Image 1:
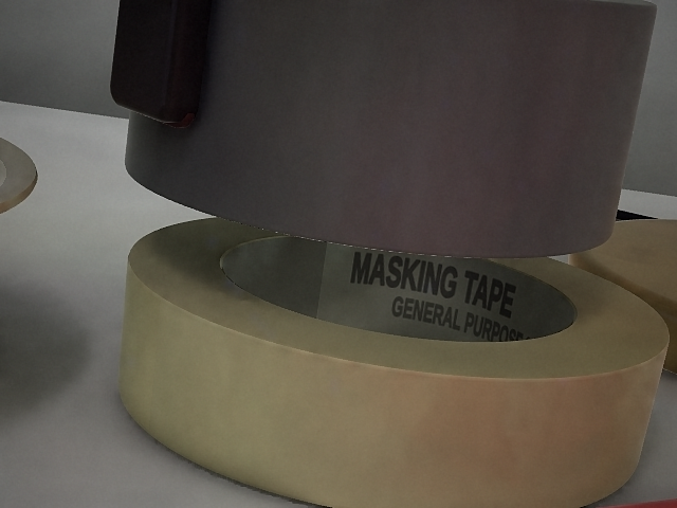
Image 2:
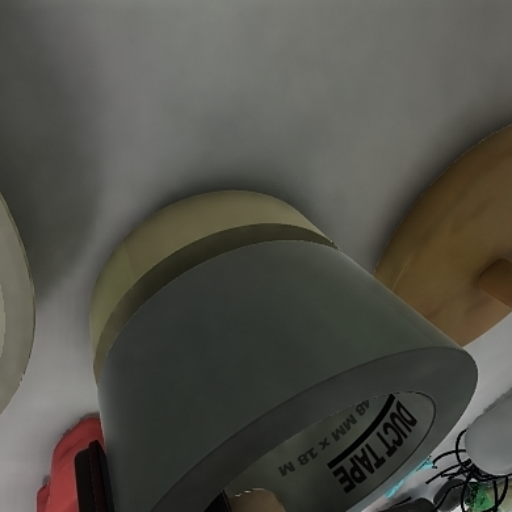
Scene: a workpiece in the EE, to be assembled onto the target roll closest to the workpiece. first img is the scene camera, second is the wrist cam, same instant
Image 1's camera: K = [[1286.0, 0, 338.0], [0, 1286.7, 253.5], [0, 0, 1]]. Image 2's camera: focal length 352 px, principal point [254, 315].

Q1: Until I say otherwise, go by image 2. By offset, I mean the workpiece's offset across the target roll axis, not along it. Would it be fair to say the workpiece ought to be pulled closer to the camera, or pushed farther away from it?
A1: pushed
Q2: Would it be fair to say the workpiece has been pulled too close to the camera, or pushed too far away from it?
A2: pulled
